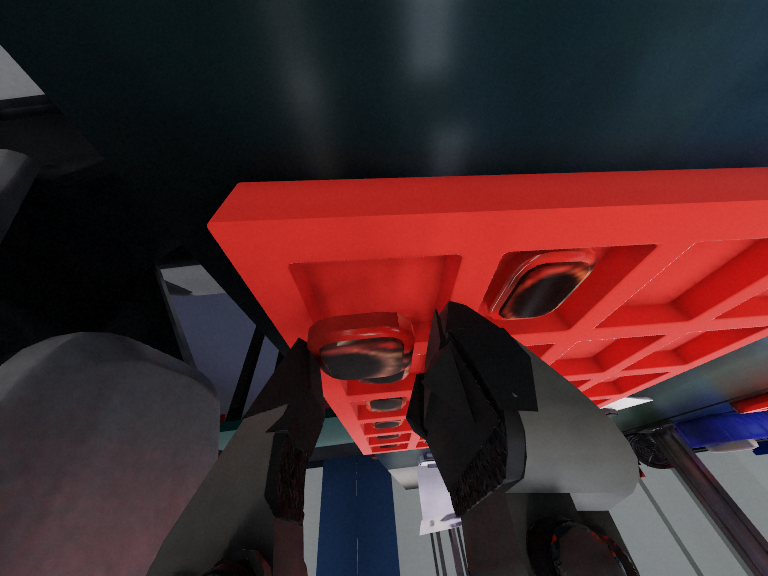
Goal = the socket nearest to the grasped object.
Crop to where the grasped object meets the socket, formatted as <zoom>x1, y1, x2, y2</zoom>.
<zoom>190, 120, 550, 480</zoom>
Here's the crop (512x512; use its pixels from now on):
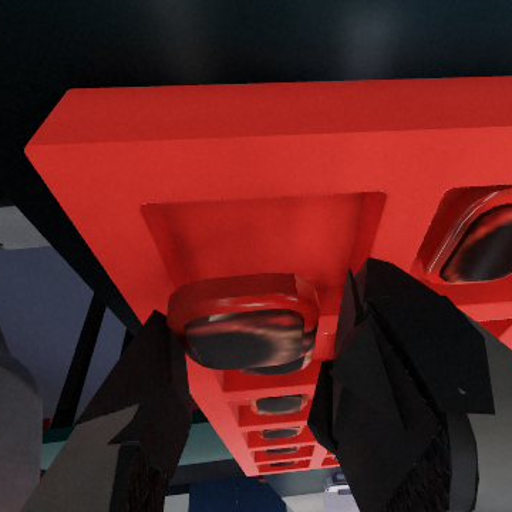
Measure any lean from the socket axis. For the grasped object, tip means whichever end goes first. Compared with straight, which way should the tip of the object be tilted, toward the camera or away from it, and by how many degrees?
Away from the camera, 4°
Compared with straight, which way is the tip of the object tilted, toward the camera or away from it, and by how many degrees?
Toward the camera, 4°
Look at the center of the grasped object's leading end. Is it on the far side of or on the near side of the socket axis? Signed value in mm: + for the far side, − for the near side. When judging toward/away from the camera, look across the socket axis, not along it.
2.5
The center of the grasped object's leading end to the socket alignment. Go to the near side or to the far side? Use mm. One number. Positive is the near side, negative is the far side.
2.5
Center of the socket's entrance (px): (271, 273)
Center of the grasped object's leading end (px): (247, 309)
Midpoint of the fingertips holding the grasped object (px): (250, 319)
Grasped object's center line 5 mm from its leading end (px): (248, 328)
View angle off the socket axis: 54°
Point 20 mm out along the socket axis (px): (278, 345)
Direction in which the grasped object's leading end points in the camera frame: [-0.10, -0.79, 0.61]
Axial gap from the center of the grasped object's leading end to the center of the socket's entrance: 8.6 mm
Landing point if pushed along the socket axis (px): (246, 280)
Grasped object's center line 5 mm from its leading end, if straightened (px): (248, 327)
